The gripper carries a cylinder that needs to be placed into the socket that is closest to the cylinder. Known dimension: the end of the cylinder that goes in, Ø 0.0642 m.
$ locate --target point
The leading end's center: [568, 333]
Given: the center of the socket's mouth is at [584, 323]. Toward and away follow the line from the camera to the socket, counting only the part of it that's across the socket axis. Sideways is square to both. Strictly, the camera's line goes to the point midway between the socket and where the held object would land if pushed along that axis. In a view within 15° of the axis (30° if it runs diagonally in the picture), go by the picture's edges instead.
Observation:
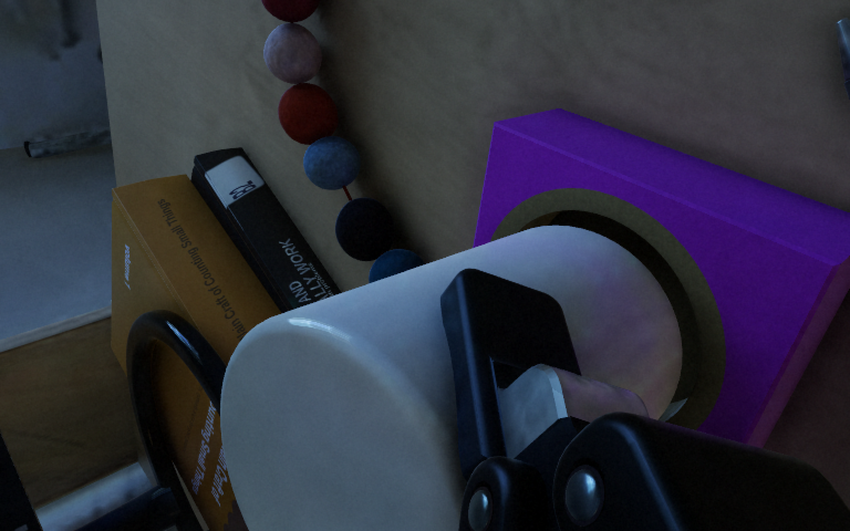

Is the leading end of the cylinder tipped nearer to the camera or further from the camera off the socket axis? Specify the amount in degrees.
Further, 10 degrees

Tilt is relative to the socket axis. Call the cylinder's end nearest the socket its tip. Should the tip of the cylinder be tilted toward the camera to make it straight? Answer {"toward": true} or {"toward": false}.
{"toward": true}
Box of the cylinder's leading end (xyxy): [475, 225, 682, 436]
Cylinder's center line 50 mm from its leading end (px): [469, 404]
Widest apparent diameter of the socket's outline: 241 px
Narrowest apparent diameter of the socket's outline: 181 px
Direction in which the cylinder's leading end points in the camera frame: [0.62, -0.23, 0.75]
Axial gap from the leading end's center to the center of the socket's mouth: 8.3 mm
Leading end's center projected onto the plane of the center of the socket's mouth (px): [585, 323]
